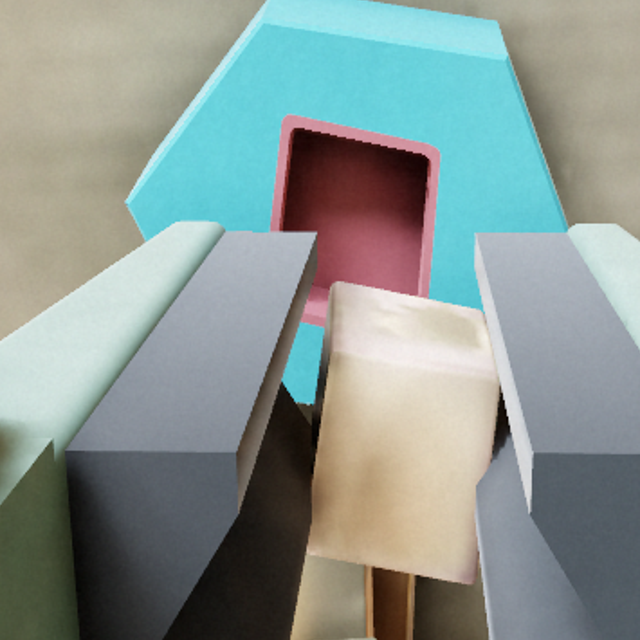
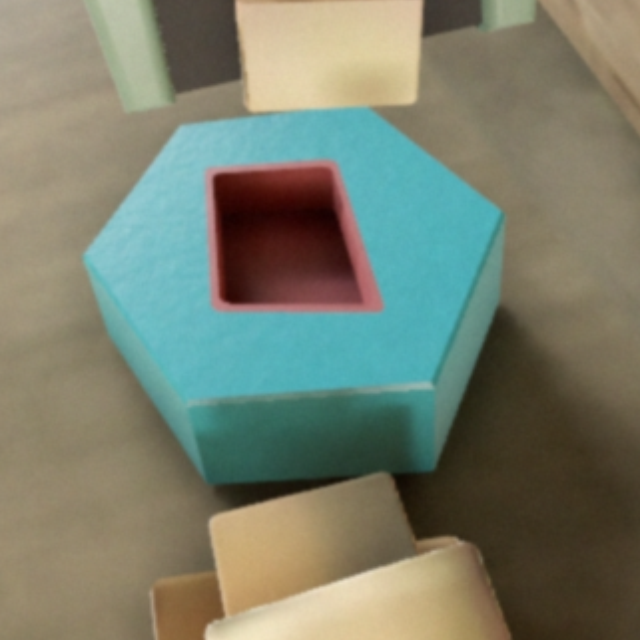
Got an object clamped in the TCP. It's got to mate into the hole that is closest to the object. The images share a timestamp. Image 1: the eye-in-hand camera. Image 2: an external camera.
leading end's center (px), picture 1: (401, 397)
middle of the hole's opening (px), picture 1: (356, 237)
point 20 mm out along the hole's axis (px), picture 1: (348, 317)
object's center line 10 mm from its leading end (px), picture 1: (400, 457)
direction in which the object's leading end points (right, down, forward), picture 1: [0.01, -0.45, 0.89]
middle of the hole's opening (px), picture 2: (286, 232)
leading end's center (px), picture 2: (317, 46)
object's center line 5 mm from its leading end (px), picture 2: (313, 4)
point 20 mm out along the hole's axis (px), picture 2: (269, 107)
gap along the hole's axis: 0.029 m
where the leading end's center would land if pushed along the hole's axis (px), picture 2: (335, 244)
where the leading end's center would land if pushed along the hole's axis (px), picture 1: (402, 266)
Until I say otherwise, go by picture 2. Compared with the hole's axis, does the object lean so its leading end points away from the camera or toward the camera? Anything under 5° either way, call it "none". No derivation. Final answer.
none
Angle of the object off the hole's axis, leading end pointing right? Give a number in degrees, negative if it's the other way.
0
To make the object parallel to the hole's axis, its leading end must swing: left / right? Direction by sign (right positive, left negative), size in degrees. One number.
0
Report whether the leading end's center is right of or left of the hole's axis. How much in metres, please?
0.005 m right
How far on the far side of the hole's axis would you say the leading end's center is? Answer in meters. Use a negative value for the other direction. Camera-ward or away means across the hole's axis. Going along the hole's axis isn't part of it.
-0.002
